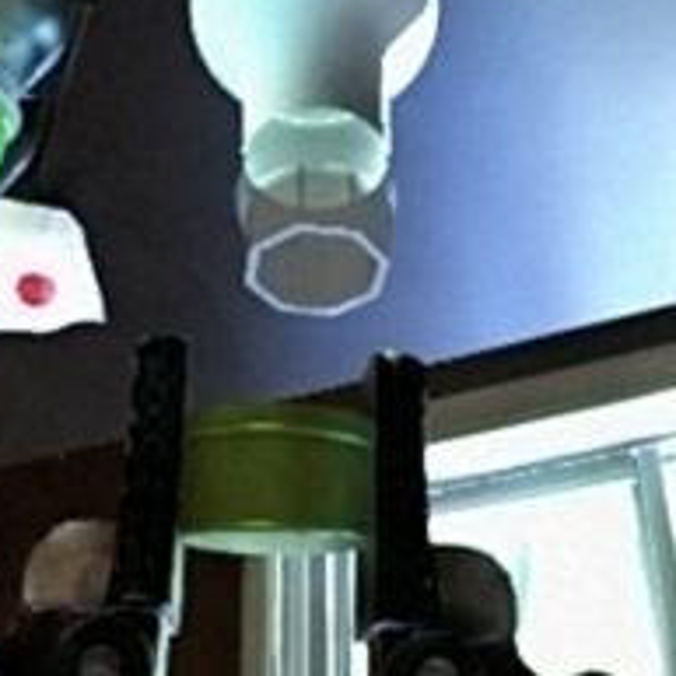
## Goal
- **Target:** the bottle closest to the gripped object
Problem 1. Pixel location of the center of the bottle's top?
(316, 272)
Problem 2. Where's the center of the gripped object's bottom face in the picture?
(278, 427)
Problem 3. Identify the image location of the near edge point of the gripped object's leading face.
(275, 401)
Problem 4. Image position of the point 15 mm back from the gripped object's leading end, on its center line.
(274, 537)
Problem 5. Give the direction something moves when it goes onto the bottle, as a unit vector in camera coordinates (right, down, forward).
[0.02, -0.84, 0.54]
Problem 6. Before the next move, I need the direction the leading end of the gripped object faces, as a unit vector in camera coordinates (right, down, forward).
[0.03, -0.96, 0.28]
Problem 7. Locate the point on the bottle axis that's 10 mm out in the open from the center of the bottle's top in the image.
(316, 326)
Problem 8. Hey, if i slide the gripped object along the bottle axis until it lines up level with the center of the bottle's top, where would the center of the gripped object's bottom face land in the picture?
(281, 273)
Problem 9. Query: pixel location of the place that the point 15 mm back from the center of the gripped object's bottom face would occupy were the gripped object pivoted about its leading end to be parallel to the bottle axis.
(275, 528)
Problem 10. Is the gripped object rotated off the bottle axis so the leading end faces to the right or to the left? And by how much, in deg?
Right, 1°
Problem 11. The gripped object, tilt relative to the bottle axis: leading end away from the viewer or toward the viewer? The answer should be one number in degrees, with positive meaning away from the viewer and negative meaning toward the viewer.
-16
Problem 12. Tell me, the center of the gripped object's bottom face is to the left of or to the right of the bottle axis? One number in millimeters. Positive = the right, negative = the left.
-5.3
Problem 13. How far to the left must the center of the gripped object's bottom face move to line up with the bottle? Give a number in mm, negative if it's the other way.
-5.3
